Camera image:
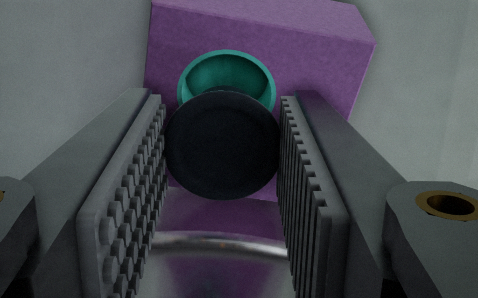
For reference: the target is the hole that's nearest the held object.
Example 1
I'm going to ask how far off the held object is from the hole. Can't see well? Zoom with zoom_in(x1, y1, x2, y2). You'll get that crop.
zoom_in(150, 20, 320, 190)
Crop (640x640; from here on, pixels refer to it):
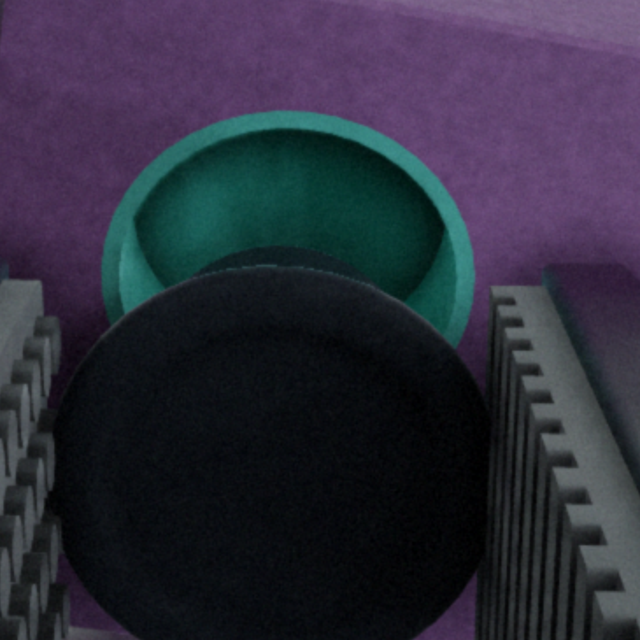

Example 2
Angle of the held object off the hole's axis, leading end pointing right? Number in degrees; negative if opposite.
1

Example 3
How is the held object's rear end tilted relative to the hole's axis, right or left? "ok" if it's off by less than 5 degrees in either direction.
ok

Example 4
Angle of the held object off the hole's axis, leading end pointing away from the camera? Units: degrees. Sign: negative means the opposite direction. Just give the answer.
8

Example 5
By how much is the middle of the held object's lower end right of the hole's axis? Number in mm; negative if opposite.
-0.3

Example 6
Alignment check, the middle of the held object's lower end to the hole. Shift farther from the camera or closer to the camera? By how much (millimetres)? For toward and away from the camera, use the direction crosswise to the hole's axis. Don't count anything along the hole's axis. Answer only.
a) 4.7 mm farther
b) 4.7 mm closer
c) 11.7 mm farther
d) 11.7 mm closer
b
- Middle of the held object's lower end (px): (280, 367)
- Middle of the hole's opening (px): (288, 284)
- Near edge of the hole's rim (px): (292, 128)
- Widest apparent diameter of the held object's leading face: 264 px
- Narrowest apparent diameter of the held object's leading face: 240 px
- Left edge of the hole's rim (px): (119, 279)
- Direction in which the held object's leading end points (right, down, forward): [0.00, -0.45, 0.89]
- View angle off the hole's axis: 29 degrees
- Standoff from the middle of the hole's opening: 2.0 mm
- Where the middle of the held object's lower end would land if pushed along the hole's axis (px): (281, 350)
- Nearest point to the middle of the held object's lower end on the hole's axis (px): (287, 300)
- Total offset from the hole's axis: 4.7 mm
